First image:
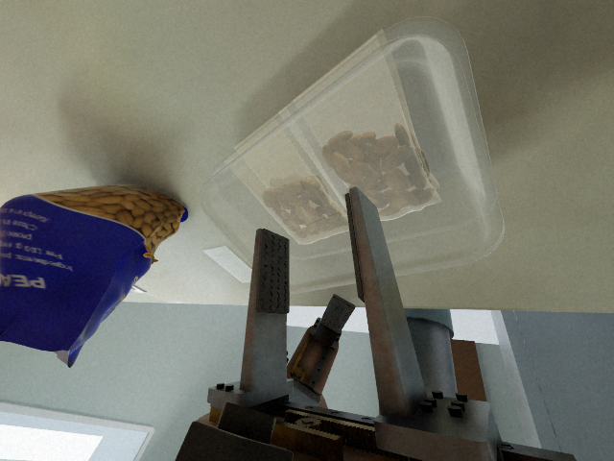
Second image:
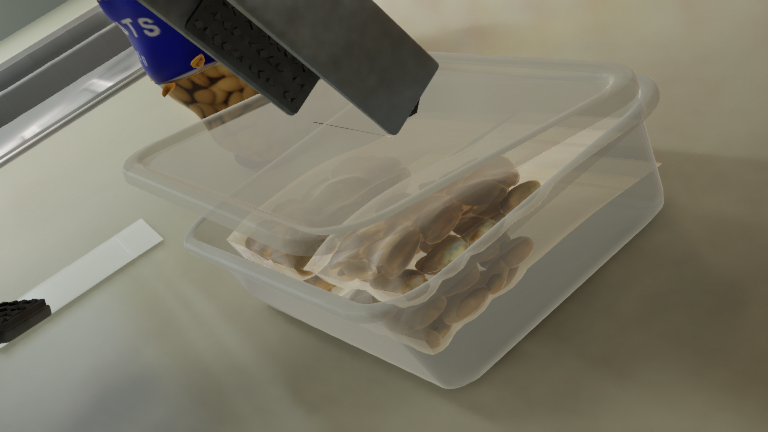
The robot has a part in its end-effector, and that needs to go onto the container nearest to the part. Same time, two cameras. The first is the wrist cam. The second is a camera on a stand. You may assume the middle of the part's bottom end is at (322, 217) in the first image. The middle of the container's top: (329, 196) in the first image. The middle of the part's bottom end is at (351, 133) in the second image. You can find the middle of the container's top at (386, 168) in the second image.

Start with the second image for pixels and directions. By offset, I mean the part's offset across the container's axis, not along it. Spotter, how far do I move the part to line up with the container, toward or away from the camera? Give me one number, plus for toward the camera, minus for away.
+2.1 mm
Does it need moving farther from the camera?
No.
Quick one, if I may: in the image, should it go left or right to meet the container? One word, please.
right
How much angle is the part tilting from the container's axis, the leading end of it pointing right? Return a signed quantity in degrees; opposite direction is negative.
-11
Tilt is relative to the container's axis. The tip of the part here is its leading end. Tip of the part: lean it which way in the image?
Right
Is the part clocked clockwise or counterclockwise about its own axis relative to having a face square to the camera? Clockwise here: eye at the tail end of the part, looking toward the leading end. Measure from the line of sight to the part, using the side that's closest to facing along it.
Counterclockwise
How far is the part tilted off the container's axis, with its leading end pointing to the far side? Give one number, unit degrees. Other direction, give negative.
0
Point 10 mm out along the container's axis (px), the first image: (326, 206)
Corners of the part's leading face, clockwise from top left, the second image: (108, 174), (364, 56), (675, 78), (328, 272)
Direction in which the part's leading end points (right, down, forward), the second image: [0.29, 0.88, 0.36]
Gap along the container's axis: 15.7 mm
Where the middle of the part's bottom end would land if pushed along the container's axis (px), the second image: (374, 172)
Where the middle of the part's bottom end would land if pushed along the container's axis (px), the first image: (327, 201)
